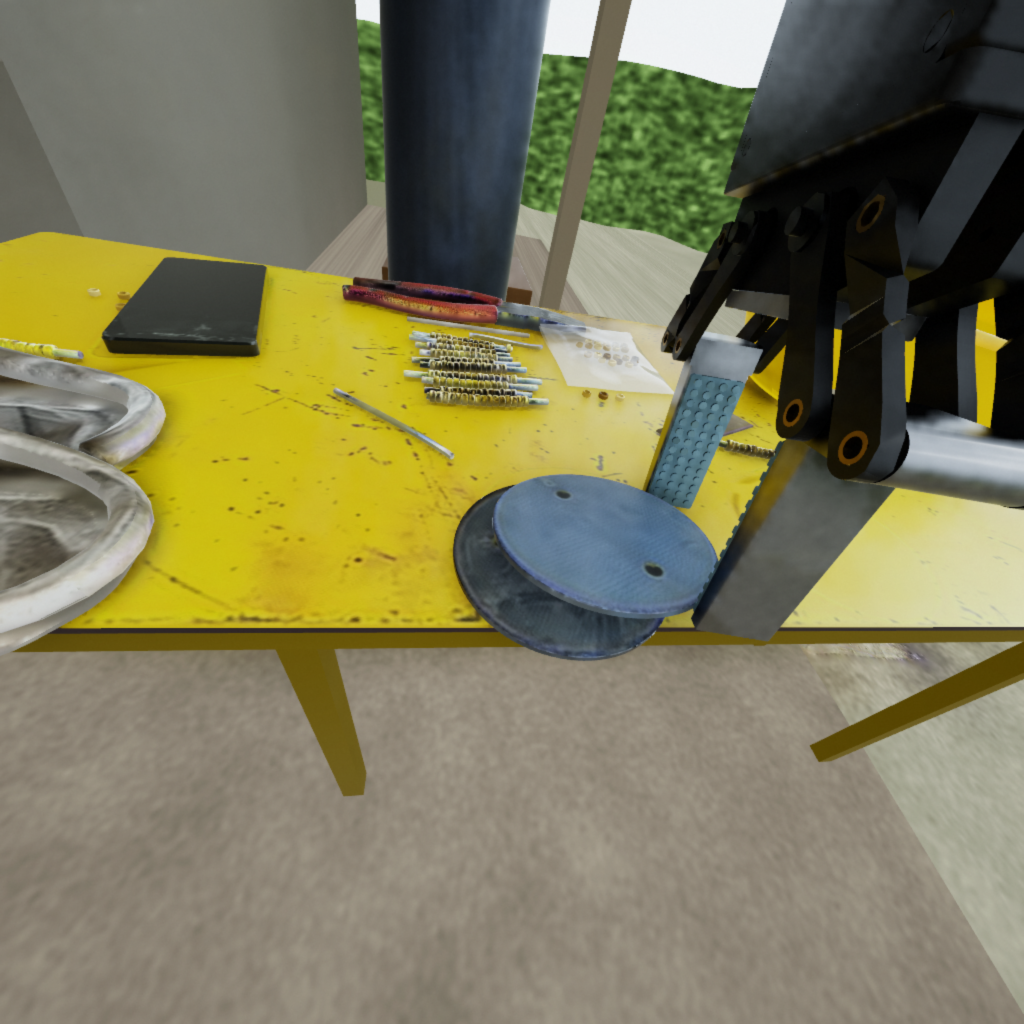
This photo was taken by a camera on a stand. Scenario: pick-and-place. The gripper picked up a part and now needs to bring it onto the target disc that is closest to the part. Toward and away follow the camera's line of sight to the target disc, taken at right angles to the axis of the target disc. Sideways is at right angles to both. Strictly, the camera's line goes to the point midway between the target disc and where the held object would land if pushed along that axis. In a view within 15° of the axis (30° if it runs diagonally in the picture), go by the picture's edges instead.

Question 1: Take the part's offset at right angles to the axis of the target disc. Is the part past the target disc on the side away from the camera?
Yes
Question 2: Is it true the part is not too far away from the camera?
No
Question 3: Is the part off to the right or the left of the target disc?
It's off to the right.
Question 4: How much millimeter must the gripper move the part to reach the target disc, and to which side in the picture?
10.6 mm to the left
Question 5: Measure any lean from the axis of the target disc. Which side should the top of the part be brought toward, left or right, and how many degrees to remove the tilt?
Right, 6°
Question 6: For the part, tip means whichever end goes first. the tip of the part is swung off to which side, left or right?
right
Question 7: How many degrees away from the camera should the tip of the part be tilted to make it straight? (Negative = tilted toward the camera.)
8°
